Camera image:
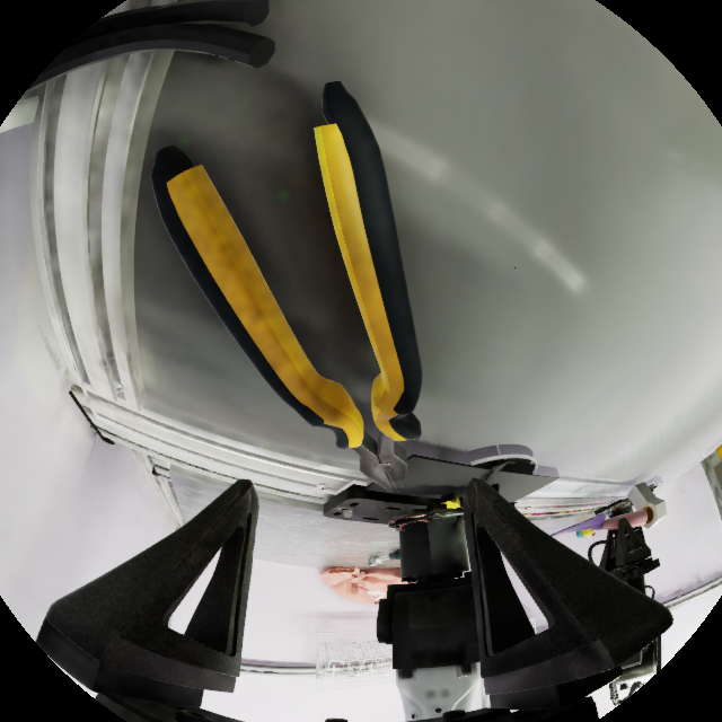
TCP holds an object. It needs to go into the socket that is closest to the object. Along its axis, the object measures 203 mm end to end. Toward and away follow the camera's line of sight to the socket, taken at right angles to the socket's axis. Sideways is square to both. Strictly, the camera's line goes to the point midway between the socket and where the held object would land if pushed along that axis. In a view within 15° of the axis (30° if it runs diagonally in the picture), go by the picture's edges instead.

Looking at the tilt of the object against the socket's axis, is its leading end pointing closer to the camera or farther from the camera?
Closer
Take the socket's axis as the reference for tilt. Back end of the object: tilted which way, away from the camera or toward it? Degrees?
Away from the camera, 9°
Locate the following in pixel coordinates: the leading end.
[642, 517]
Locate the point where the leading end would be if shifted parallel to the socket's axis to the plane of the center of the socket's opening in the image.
[647, 515]
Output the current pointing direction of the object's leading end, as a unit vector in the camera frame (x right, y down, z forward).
[0.99, 0.04, -0.13]
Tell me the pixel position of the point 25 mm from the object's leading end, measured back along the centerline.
[633, 520]
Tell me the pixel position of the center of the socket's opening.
[647, 515]
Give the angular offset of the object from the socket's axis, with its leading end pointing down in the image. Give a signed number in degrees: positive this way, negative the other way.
7
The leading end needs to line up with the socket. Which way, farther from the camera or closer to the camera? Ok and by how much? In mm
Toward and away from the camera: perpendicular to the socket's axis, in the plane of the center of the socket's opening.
Can't tell exactly from this view: probably between 3.0 mm closer and 8.0 mm farther. A closer look or another angle would help.
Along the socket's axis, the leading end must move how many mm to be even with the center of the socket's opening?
Hard to tell from this far: about 0 to 29 mm. A closer look would settle it.
